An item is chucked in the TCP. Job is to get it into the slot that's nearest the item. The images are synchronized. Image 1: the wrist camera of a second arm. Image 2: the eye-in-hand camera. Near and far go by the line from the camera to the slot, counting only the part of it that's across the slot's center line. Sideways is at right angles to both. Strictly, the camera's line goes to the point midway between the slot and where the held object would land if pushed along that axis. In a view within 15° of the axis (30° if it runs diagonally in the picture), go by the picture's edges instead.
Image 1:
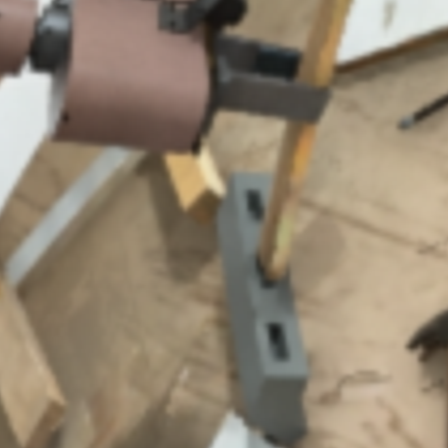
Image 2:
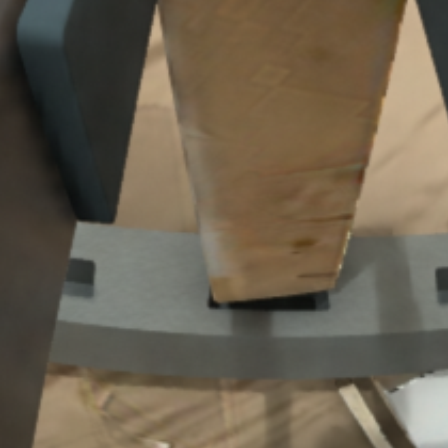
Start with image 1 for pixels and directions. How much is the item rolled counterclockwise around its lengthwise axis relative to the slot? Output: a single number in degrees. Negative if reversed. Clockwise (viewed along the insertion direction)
7
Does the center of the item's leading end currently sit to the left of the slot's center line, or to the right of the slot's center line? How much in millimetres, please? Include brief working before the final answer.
Leading end at (269, 265), slot at (265, 270)
Gap along the axis ≈ 5.5 mm
Pushed straight in, it lands at (267, 271)
Its miss has a component of 2.4 px right
Scale that way ≈ 1.4 px/mm
Offset = 2.4 / 1.4 = 1.7 mm
=> right, 1.7 mm
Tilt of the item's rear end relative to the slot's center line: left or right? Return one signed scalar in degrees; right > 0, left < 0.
-8
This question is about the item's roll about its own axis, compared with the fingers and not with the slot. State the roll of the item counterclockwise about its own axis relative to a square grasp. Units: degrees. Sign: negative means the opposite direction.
7
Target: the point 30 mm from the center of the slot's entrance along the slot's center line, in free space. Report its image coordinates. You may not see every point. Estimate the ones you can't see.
(278, 236)
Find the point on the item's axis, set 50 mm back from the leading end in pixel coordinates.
(282, 202)
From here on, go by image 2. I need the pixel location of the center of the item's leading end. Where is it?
(272, 278)
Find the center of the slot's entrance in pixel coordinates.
(268, 291)
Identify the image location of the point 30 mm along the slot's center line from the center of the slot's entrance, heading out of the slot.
(280, 243)
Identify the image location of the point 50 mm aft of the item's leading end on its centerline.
(273, 207)
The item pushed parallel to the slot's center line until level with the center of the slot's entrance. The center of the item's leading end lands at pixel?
(270, 286)
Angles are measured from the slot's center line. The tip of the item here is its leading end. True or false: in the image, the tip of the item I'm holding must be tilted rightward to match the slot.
False
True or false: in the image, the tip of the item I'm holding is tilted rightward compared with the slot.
True
